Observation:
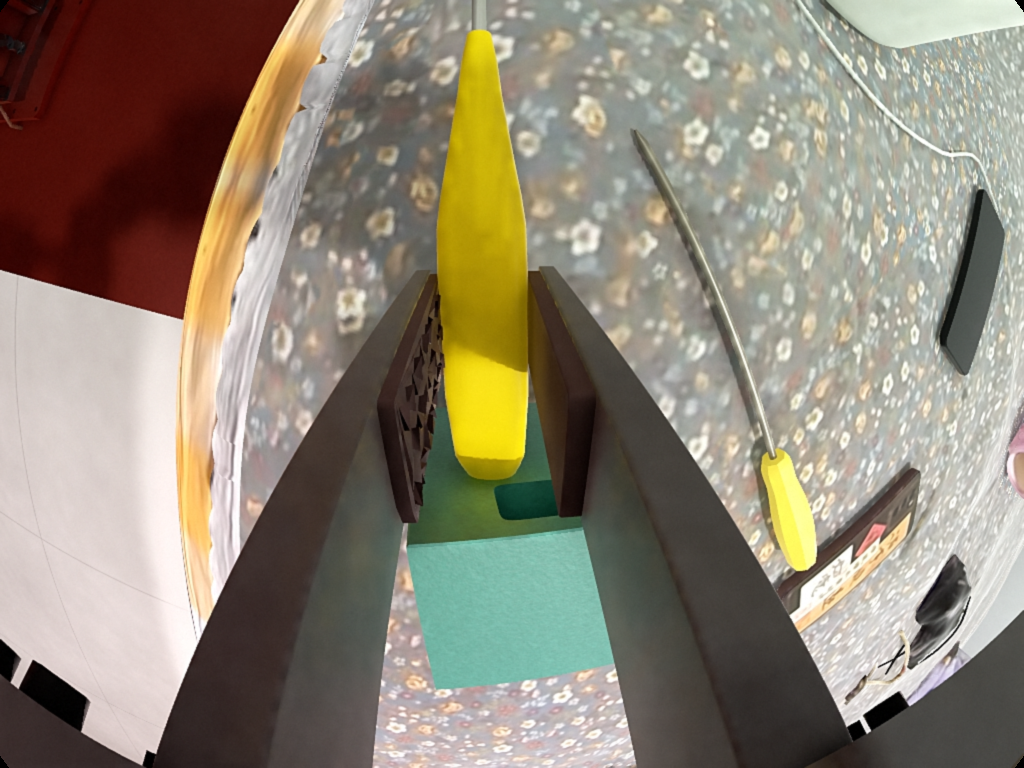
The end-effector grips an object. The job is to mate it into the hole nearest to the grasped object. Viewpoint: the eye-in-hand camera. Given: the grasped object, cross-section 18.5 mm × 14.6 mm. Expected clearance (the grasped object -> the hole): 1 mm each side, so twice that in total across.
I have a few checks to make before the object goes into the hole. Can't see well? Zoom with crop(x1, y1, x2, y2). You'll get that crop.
crop(370, 240, 750, 620)
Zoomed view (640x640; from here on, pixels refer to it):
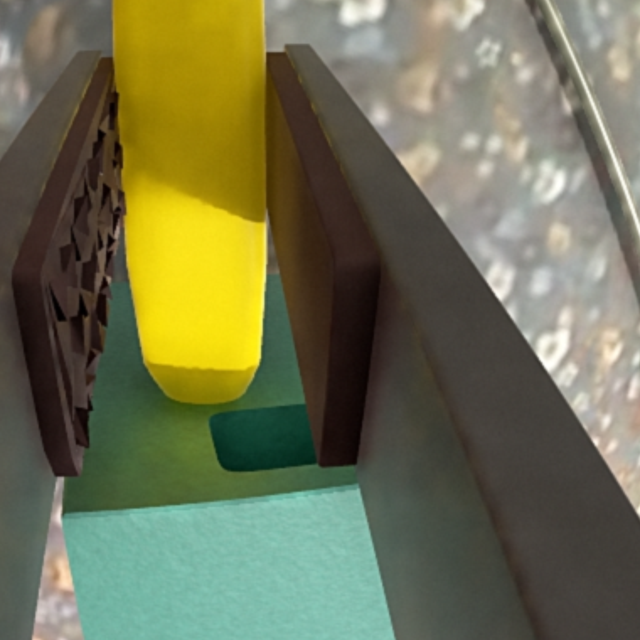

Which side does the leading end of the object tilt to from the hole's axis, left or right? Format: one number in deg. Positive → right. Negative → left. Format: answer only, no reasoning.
0

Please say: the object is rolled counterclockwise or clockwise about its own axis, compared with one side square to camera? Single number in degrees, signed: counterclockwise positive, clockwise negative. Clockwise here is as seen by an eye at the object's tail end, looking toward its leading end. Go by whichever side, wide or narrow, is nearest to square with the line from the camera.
-5

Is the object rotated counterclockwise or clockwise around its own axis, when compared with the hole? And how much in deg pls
clockwise, 11°

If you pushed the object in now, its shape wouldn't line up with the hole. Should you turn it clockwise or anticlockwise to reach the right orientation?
Turn it anticlockwise.

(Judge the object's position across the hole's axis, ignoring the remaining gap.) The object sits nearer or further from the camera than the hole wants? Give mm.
Further, 13 mm.

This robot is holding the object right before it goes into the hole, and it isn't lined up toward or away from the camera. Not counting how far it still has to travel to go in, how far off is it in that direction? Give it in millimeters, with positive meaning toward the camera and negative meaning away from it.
-13 mm

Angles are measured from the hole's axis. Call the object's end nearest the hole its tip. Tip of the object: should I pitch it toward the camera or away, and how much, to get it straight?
Toward, 11°

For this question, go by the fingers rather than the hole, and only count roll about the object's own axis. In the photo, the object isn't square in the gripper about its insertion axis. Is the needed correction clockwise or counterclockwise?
Counterclockwise

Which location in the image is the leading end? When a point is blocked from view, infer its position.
(204, 383)

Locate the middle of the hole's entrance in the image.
(286, 434)

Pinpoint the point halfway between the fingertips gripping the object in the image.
(195, 121)

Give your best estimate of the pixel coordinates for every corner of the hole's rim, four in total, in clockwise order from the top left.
(205, 413), (340, 399), (375, 455), (221, 474)

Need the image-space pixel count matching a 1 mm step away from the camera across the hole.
3.7

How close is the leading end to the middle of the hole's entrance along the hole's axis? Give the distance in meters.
0.002 m

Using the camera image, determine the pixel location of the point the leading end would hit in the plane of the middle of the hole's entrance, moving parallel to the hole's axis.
(205, 393)

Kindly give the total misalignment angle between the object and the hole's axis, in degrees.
11°
